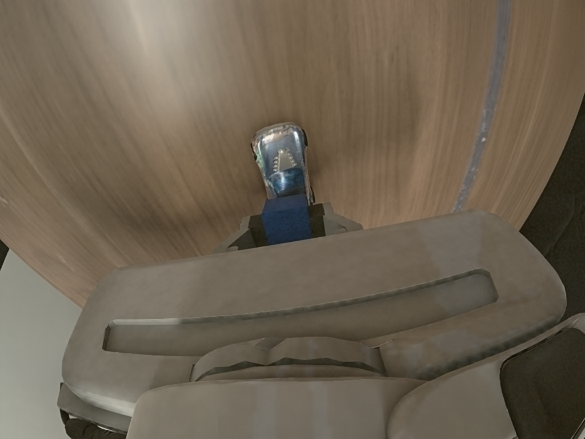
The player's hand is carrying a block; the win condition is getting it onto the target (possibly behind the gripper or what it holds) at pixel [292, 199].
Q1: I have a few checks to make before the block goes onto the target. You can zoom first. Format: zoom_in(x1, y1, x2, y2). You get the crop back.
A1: zoom_in(240, 170, 340, 270)
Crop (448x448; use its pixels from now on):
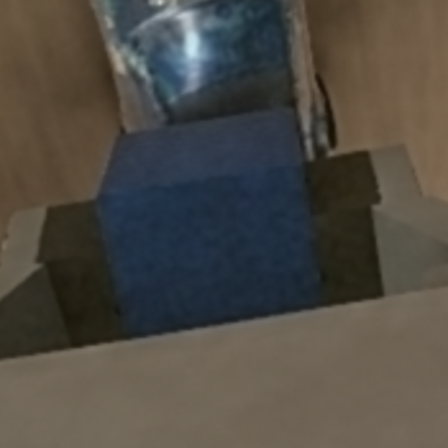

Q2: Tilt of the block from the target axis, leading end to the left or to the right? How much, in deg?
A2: right, 7°

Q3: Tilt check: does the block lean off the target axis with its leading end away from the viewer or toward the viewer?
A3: away

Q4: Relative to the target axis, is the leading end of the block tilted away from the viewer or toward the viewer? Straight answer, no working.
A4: away

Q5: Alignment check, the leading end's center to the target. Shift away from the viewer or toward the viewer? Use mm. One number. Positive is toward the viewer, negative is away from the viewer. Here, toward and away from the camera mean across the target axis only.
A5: +2.1

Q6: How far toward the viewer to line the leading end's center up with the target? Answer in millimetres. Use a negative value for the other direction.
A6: +2.1
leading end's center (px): [218, 203]
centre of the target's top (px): [237, 132]
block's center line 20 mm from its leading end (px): [215, 260]
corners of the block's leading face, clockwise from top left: [114, 133], [293, 104], [319, 269], [149, 295]
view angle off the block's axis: 21°
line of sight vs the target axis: 44°
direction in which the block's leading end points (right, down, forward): [0.01, -0.37, 0.93]
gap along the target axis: 9.7 mm
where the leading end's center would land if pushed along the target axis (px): [202, 157]
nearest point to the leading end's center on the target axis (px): [255, 177]
